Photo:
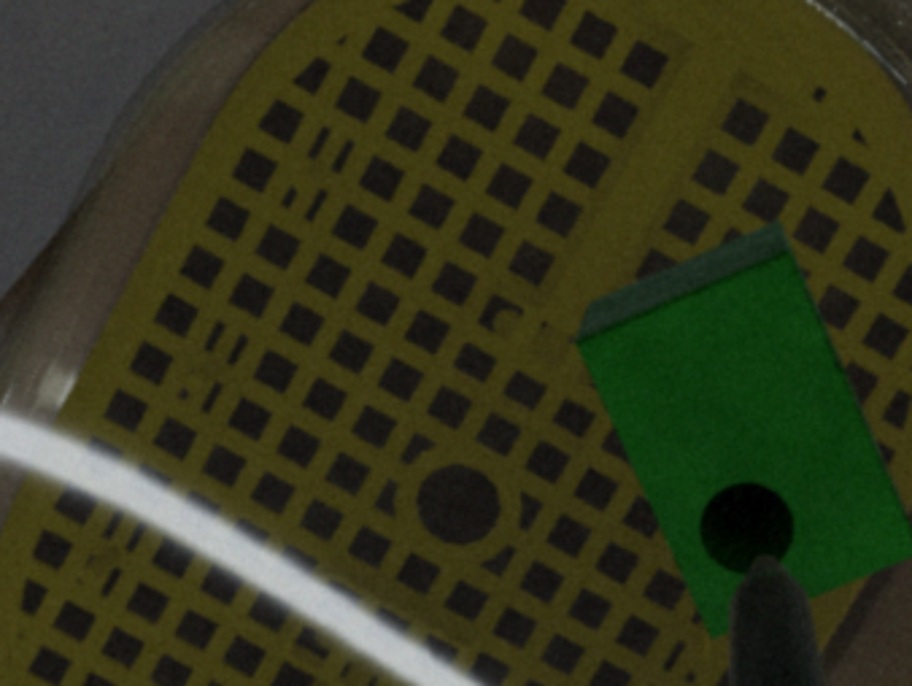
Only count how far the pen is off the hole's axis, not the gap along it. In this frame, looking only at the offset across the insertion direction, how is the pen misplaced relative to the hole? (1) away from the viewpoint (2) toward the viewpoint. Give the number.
1
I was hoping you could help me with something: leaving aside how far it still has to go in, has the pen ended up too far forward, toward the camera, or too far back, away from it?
back
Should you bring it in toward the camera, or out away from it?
In toward the camera
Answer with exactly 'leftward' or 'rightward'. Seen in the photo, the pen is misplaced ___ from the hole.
rightward
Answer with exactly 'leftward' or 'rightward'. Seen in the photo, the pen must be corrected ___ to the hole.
leftward
